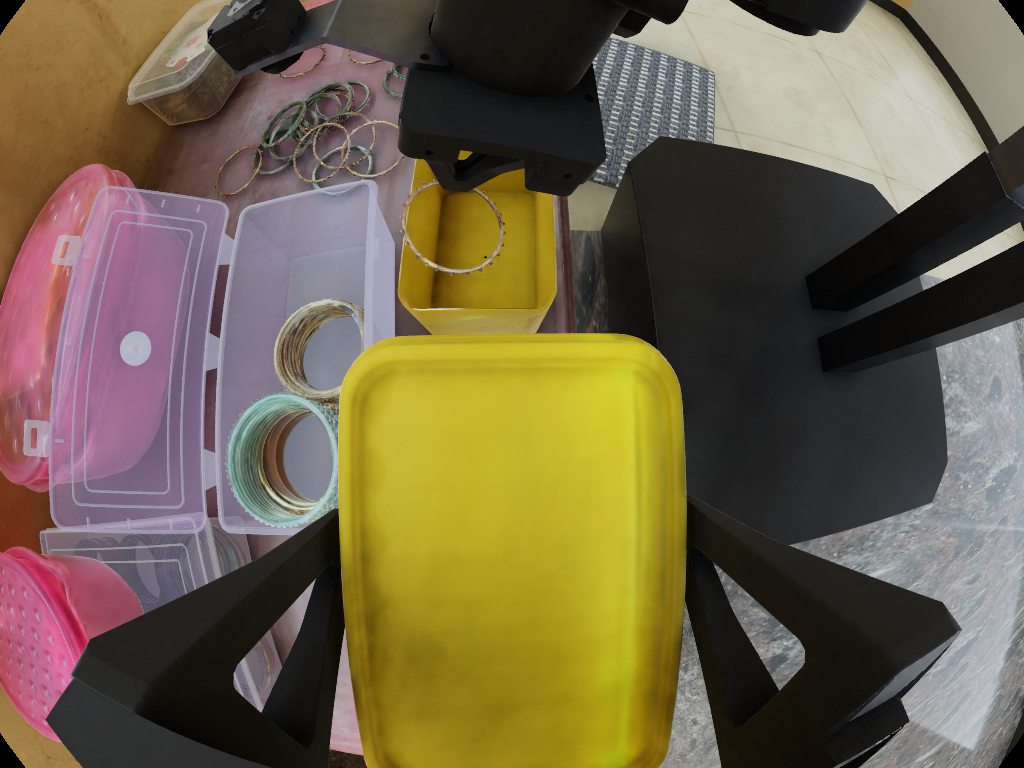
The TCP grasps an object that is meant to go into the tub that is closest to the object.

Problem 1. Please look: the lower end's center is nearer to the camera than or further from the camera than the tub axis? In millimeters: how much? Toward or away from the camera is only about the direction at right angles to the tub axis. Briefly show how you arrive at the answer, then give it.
Lower end at [453, 225], tub at [480, 206]
Gap along the axis ≈ 11.3 mm
Pushed straight in, it lands at [455, 235]
Its miss has a component of 24.9 px nearer to the camera
Scale that way ≈ 1.5 px/mm
Offset = 24.9 / 1.5 = 16.6 mm
Answer: Nearer, 16.6 mm

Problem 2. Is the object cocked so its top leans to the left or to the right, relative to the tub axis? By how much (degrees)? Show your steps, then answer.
Lower end at [453, 225]
10 mm back along its center line: [459, 217]
If it were straight, that would be at [451, 215]
The difference has a component of 7.8 px to the right
At about 2.0 px/mm, that's 7.8 / 2.0 = 3.9 mm
Its top leans asin(3.9 / 10) = 23° that way, so its lower end points to the left
Answer: Right, 23°

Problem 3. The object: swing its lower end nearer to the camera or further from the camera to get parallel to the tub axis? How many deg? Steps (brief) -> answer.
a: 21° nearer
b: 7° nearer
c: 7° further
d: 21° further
Lower end at [453, 225]
10 mm back along its center line: [459, 217]
If it were straight, that would be at [451, 215]
The difference has a component of 1.9 px nearer to the camera
At about 1.64 px/mm, that's 1.9 / 1.64 = 1.2 mm
Its top leans asin(1.2 / 10) = 7° that way, so its lower end points further from the camera
Answer: b
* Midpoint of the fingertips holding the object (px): [454, 184]
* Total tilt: 24°
